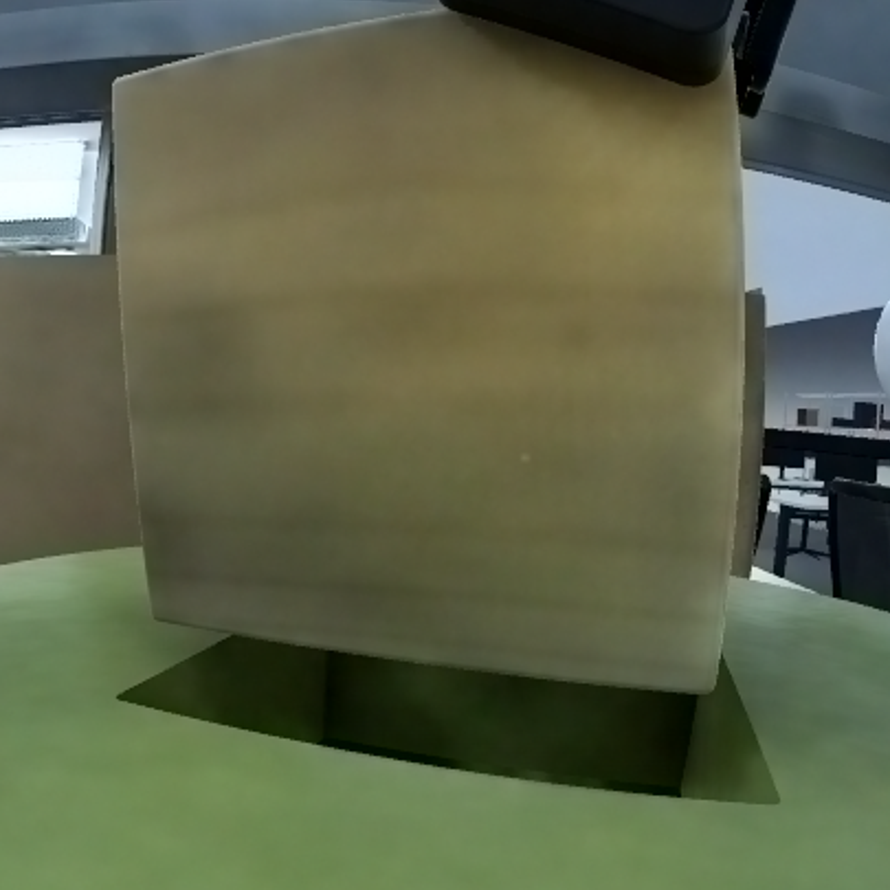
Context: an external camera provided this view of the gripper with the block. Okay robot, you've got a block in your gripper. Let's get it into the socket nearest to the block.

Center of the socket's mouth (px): (481, 659)
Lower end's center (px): (477, 564)
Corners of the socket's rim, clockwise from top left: (111, 698), (331, 581), (708, 622), (782, 805)
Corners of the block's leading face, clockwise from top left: (148, 622), (356, 495), (704, 517), (714, 699)
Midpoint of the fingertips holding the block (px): (564, 219)
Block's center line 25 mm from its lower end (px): (475, 336)
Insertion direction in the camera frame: [-0.05, 0.99, 0.10]
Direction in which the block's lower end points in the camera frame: [0.04, 0.97, 0.24]
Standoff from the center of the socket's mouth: 0.0080 m
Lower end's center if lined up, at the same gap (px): (488, 583)
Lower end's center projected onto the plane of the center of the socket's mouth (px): (472, 633)
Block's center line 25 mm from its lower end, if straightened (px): (491, 337)

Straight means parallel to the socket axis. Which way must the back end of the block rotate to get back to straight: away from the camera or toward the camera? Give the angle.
Away from the camera, 9°

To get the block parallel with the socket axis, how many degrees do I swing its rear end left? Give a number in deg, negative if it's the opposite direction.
-4

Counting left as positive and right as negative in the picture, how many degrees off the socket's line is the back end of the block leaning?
4°

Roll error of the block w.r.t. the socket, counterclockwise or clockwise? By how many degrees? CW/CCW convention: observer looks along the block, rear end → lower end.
4° clockwise

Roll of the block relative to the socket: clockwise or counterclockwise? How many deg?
4° clockwise

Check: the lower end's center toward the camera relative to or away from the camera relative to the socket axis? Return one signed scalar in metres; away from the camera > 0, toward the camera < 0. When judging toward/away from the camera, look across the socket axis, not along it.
0.0093

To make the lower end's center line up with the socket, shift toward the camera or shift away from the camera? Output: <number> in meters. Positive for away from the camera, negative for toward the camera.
-0.0093
